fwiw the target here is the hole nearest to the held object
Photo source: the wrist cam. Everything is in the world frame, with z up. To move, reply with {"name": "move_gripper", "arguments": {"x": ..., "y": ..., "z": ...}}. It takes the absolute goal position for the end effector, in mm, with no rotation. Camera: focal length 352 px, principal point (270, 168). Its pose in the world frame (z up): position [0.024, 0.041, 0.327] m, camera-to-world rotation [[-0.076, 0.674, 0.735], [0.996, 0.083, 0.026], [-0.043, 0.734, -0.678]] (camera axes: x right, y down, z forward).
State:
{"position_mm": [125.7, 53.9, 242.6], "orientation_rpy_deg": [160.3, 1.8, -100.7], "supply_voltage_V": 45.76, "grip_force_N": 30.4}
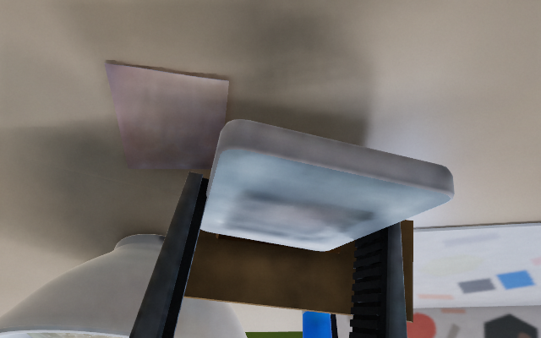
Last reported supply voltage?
45.76 V
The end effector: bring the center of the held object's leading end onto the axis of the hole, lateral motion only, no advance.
{"name": "move_gripper", "arguments": {"x": 126.2, "y": 62.5, "z": 242.4}}
